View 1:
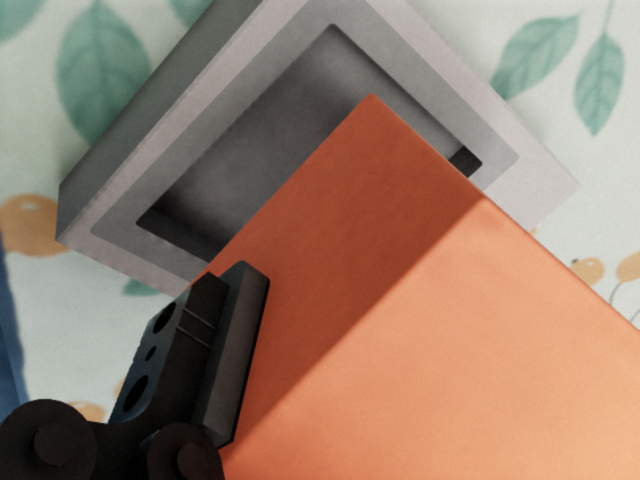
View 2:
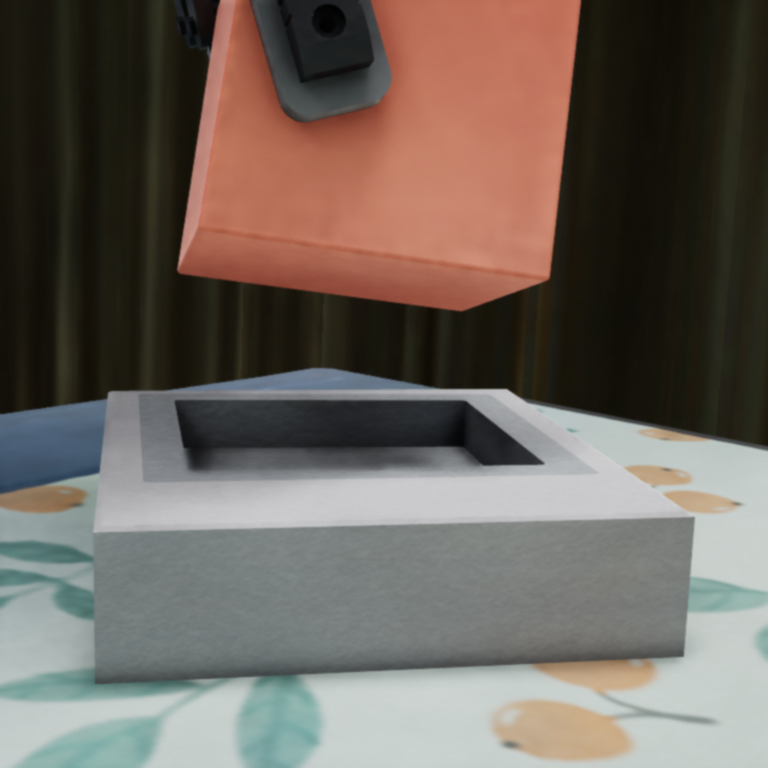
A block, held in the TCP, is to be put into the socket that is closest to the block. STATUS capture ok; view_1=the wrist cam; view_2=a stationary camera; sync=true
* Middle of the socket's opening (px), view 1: (317, 192)
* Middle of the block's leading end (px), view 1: (360, 281)
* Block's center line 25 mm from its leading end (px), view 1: (386, 335)
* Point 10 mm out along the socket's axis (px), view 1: (326, 212)
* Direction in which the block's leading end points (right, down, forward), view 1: [-0.17, -0.41, 0.90]
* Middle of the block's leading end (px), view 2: (346, 277)
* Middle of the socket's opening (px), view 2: (343, 429)
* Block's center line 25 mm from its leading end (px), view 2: (359, 167)
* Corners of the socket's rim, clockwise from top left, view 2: (174, 400), (463, 398), (546, 464), (184, 470)
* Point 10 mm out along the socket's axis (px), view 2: (344, 386)
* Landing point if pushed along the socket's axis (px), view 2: (342, 432)
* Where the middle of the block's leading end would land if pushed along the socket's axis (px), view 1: (324, 200)
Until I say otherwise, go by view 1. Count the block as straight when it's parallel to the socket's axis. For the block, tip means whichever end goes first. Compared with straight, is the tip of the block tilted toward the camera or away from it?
The tip is tilted 15° away from the camera.
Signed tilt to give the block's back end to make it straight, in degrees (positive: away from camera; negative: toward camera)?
+15°
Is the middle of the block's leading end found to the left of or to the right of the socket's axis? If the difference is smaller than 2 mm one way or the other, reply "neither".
neither
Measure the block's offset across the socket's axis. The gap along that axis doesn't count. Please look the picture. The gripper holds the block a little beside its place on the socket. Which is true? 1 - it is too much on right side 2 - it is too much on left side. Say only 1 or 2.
1
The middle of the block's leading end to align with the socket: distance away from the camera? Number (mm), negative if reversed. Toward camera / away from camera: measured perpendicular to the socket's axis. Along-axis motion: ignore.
-4
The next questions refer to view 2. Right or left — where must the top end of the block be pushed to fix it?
It must be pushed to the left.
